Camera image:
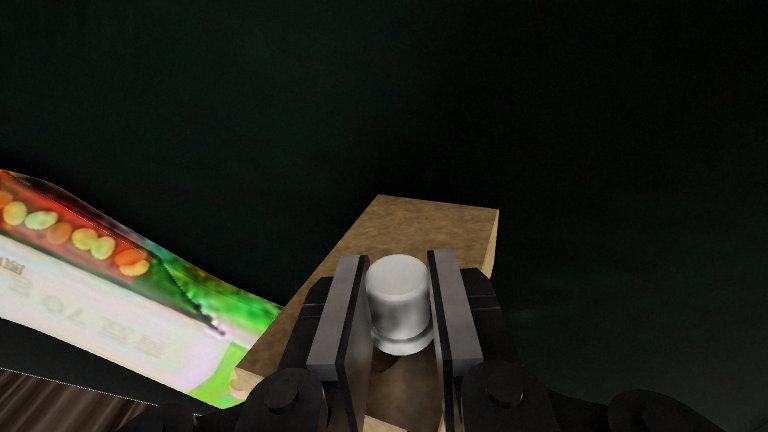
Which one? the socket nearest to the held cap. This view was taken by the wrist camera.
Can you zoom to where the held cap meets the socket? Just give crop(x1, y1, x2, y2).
crop(300, 190, 540, 430)
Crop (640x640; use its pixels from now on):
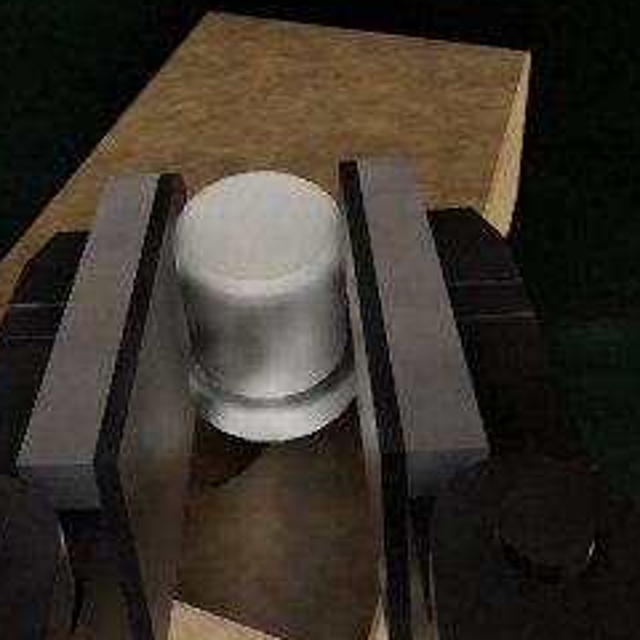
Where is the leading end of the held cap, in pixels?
(271, 361)
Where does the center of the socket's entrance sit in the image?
(180, 406)
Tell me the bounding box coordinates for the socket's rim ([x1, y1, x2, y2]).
[82, 331, 279, 495]
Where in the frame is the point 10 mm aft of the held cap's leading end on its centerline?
(264, 293)
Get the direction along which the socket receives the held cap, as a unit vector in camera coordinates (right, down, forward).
[0.08, 0.85, 0.53]
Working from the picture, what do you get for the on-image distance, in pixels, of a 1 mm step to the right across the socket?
10.0
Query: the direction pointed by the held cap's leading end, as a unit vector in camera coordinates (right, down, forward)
[0.09, 0.81, 0.58]
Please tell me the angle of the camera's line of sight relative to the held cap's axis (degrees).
38°
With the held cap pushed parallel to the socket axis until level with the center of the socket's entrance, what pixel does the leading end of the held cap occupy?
(273, 386)
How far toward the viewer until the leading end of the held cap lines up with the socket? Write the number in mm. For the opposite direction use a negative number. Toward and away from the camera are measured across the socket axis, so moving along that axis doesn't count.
1
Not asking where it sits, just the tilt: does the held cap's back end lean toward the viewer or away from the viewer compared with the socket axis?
Toward
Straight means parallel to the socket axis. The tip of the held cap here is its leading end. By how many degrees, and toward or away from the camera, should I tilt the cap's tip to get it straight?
3 degrees, toward the camera.
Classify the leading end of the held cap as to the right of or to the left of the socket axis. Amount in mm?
Right, 10 mm
